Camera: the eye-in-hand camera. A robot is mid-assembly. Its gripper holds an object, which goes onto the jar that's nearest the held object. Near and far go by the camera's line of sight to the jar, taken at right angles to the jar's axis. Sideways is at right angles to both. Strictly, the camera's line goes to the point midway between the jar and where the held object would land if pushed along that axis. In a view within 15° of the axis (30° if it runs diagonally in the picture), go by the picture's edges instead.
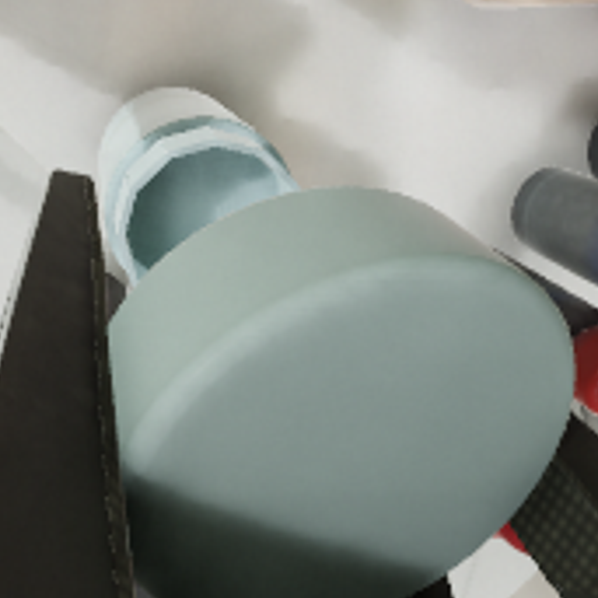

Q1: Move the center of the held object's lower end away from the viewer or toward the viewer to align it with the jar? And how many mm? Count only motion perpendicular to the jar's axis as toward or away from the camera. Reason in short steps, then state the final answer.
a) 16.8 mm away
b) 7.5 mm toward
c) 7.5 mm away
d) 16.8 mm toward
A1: Leading end at (303, 379), jar at (214, 234)
Gap along the axis ≈ 67.1 mm
Pushed straight on, it lands at (195, 201)
Its miss has a component of 38.4 px toward the viewer
Scale that way ≈ 5.14 px/mm
Offset = 38.4 / 5.14 = 7.5 mm
Answer: c
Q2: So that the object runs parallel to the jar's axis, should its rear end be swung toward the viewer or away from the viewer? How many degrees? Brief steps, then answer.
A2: If it were straight, the object would be seen about 34° from end-on
It's seen about 43° from end-on
Its rear end leans 43 - 34 = 9° away from the viewer, so its leading end points toward the viewer
Answer: Toward, 9°
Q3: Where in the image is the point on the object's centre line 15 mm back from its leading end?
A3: (370, 480)
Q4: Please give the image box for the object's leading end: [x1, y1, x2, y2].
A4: [84, 179, 485, 526]
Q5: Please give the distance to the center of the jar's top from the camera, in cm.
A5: 13.6 cm
